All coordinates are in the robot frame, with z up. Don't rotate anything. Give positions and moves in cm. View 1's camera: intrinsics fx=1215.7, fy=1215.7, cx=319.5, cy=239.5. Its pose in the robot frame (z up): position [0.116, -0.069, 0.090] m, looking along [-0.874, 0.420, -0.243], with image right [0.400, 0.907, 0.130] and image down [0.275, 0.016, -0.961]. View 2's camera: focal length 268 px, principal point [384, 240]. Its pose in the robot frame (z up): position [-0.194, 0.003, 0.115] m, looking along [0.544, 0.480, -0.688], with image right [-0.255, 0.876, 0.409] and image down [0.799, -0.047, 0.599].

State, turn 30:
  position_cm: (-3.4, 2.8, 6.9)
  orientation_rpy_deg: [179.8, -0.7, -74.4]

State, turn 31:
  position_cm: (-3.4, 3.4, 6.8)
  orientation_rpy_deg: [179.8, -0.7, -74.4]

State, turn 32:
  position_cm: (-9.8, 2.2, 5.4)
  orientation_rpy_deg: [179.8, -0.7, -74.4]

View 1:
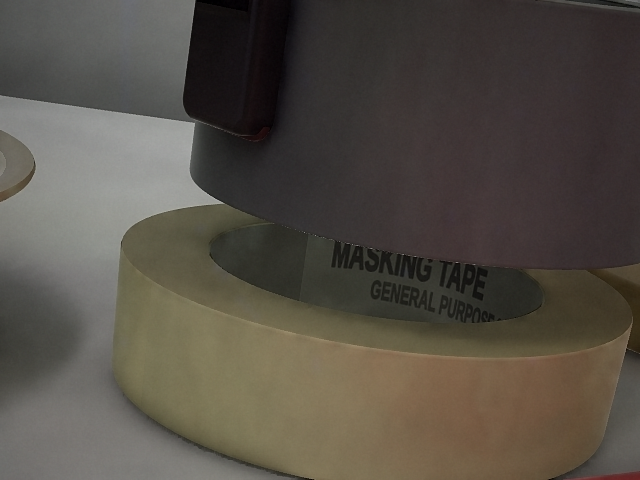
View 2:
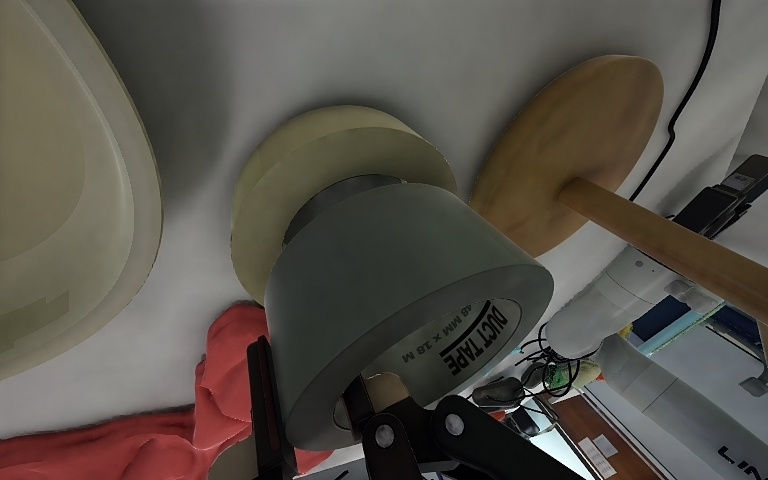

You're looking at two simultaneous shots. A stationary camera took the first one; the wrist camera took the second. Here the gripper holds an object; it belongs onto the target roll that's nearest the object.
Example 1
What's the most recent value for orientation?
[179.8, -0.7, -74.4]
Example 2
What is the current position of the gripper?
(-9.8, 2.2, 5.4)
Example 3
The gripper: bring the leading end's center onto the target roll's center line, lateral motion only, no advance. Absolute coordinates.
(-10.6, 1.7, 5.4)
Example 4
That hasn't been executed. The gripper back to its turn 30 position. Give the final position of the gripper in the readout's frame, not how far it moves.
(-3.4, 2.8, 6.9)
